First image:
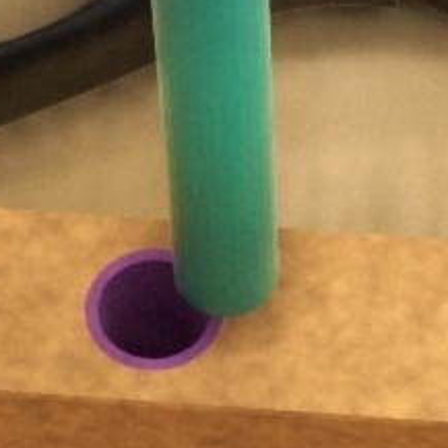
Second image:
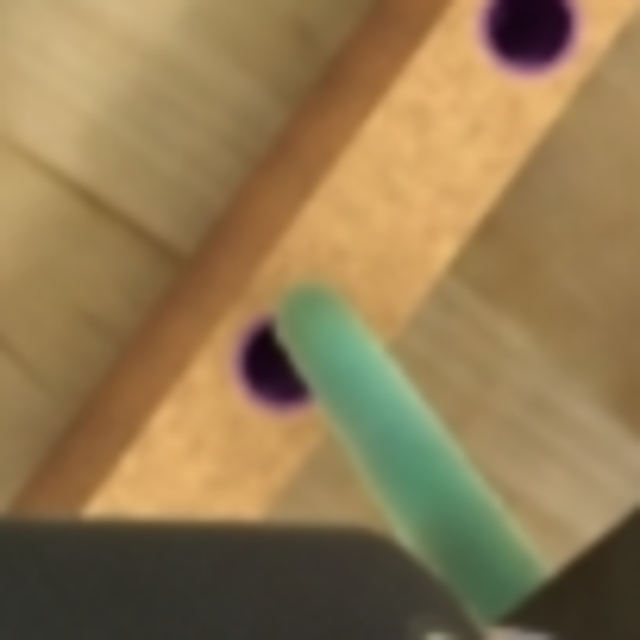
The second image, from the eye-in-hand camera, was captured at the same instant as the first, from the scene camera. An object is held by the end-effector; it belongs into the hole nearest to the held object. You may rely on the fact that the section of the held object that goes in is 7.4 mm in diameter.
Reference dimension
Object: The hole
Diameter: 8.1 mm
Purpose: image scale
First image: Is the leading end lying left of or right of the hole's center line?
right
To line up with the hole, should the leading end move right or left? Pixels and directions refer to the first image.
left
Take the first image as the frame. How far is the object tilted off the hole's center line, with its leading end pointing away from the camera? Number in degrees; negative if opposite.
0
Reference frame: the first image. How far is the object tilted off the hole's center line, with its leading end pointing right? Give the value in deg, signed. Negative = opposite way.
0
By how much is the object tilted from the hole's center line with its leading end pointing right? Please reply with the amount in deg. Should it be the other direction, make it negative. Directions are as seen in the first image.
0
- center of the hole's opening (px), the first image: (154, 309)
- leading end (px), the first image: (226, 282)
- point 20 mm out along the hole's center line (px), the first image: (142, 165)
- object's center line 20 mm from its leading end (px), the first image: (218, 138)
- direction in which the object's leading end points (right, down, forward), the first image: [-0.04, 0.41, 0.91]
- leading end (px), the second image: (310, 316)
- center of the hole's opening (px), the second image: (285, 361)
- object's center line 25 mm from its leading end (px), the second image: (345, 367)
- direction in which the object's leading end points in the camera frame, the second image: [-0.13, -0.20, 0.97]
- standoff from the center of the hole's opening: 2.7 mm
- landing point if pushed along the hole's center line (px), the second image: (307, 312)
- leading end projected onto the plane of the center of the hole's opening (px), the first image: (227, 300)
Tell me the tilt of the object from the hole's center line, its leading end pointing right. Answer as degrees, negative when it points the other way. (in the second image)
0
